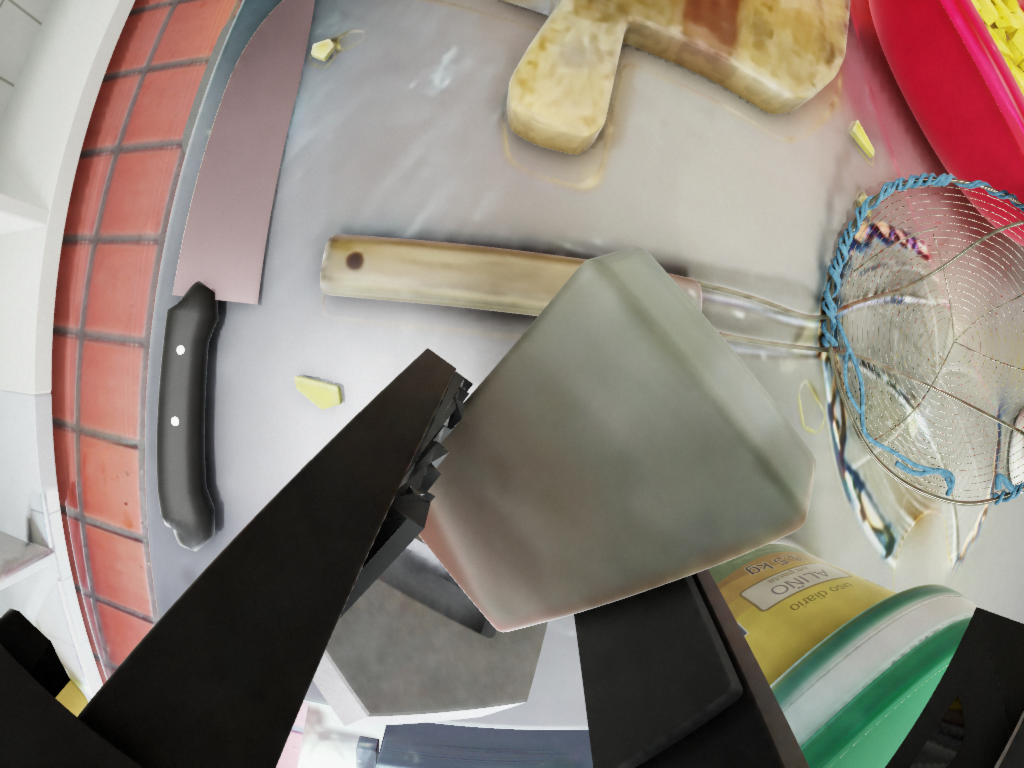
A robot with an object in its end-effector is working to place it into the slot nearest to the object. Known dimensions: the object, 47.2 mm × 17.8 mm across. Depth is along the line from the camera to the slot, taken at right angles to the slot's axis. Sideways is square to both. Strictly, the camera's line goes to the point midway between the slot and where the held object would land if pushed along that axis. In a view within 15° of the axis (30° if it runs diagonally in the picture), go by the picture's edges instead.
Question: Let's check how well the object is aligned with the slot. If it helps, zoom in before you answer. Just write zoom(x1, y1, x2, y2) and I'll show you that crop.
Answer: zoom(300, 160, 830, 690)
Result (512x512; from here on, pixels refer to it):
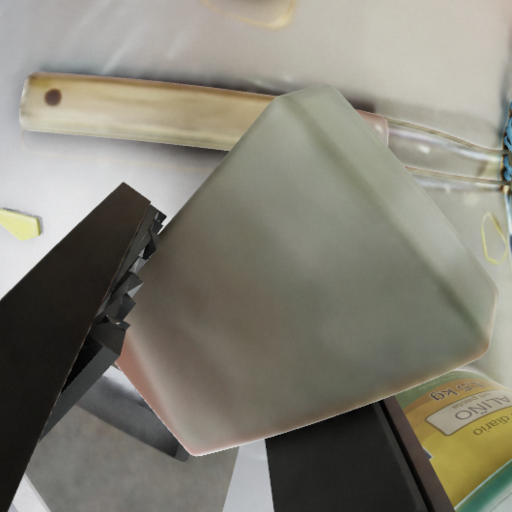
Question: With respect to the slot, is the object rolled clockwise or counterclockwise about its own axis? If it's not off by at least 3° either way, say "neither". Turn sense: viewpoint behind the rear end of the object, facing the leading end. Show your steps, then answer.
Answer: Across its leading end, its midline runs from (104, 302) to (210, 437)
Matched to the slot, that would run from (83, 323) to (225, 413)
So it's rolled about 22° clockwise
So: clockwise
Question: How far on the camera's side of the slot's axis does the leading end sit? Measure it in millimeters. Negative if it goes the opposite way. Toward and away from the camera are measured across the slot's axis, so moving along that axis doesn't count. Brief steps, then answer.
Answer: Leading end at (156, 371), slot at (127, 403)
Gap along the axis ≈ 23.3 mm
Pushed straight in, it lands at (125, 404)
Its miss has a component of 1.6 px closer to the camera
Scale that way ≈ 2.76 px/mm
Offset = 1.6 / 2.76 = 0.6 mm
So: 0.6
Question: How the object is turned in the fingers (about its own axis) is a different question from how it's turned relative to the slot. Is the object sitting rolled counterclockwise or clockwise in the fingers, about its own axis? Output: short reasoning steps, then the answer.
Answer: Across its leading end, its midline runs from (104, 302) to (210, 437)
Square in the fingers, that would run from (82, 324) to (225, 412)
So it's rolled about 23° clockwise
So: clockwise
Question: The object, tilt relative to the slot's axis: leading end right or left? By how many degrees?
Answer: left, 7°
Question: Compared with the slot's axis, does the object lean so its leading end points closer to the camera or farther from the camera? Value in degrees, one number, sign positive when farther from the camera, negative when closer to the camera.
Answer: 7
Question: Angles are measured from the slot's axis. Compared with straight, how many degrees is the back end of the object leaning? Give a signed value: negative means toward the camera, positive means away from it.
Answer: -7°
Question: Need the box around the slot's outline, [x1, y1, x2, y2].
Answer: [45, 342, 202, 464]
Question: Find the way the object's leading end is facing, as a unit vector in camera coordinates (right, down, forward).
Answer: [-0.51, 0.53, 0.68]
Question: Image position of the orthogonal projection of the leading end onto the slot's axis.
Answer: (158, 371)
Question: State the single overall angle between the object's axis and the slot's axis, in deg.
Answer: 10°
